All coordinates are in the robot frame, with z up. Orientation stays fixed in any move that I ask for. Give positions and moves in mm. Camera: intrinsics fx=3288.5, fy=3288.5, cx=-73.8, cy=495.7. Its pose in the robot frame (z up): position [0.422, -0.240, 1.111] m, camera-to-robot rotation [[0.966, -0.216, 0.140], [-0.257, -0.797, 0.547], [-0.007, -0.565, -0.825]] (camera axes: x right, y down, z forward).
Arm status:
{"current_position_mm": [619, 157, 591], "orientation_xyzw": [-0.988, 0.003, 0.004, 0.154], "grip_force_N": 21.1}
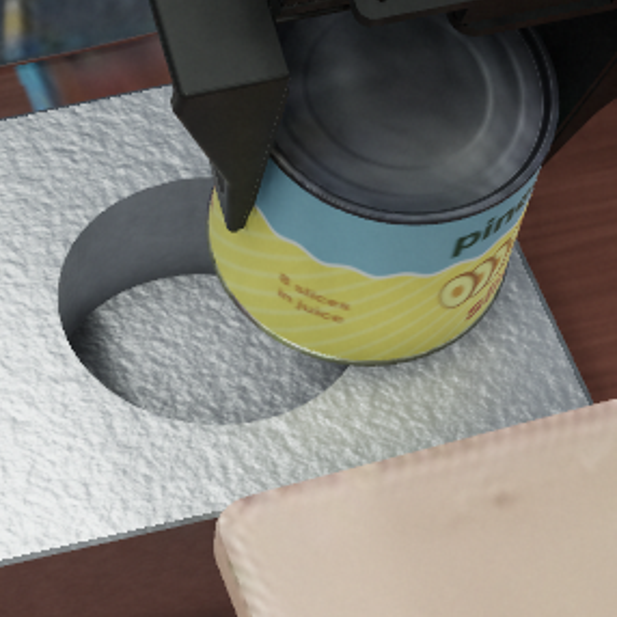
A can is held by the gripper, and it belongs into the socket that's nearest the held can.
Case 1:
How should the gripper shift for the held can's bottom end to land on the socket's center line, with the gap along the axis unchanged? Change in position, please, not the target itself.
[-33, -4, 0]
